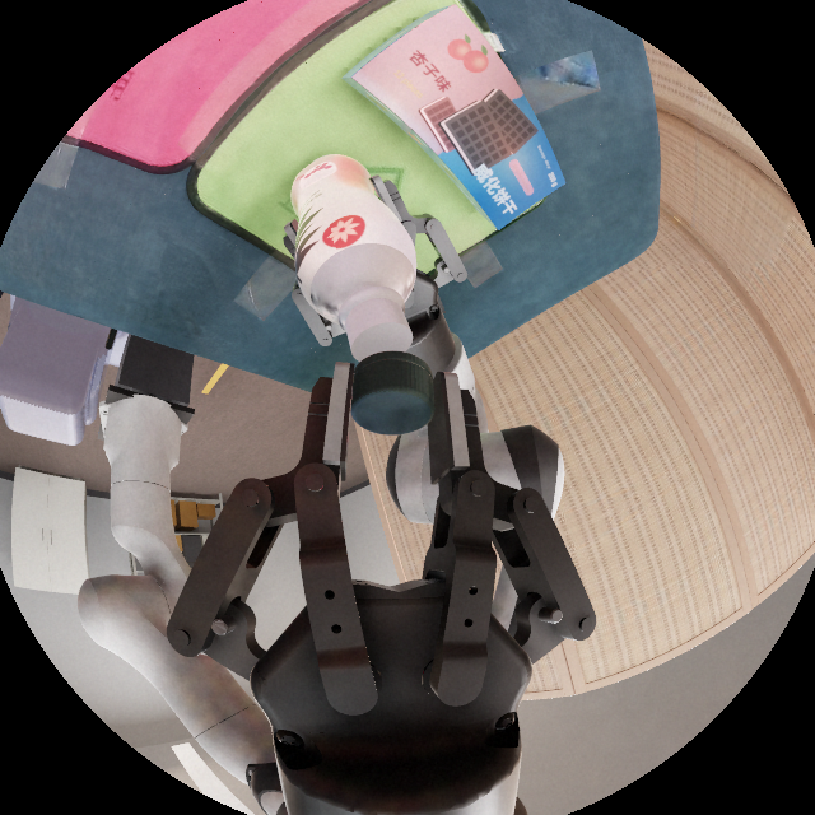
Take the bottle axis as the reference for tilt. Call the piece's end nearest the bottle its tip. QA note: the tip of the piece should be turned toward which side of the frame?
Left
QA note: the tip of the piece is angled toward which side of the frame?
Right
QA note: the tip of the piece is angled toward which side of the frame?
Right
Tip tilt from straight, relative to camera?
11° away from the camera.
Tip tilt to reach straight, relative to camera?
11° toward the camera.
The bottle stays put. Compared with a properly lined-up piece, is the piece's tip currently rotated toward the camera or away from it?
The tip is rotated 11° away from the camera.
